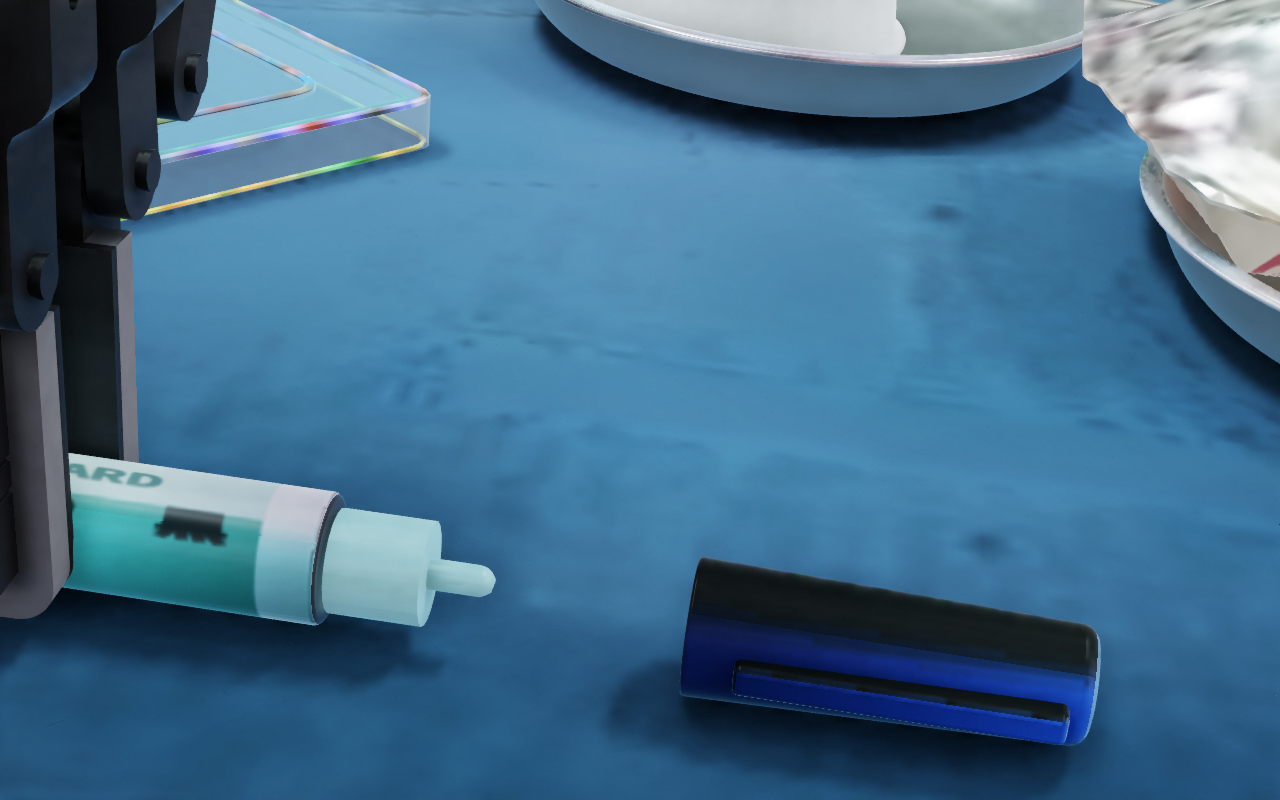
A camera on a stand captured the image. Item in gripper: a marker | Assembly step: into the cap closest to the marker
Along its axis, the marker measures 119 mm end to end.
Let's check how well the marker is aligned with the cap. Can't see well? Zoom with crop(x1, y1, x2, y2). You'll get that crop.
crop(130, 50, 880, 800)
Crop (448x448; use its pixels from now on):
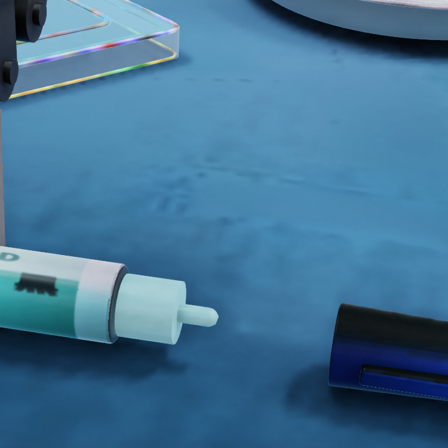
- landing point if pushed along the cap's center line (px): (335, 336)
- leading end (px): (218, 318)
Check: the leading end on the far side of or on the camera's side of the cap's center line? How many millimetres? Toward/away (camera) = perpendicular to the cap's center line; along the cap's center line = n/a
Hard to tell from this view: somewhere between 5.0 mm to the camera's side and 10.0 mm to the far side. A closer look or another angle would help.
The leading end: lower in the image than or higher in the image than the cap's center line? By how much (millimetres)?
higher, 1.5 mm
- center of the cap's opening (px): (334, 343)
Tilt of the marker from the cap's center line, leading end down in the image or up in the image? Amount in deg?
0°
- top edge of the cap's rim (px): (339, 308)
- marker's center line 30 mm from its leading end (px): (69, 296)
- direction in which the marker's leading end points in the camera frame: [0.99, 0.14, -0.09]
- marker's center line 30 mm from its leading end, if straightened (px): (70, 296)
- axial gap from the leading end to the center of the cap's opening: 23.3 mm
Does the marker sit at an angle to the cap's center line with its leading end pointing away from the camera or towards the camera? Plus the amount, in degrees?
0°
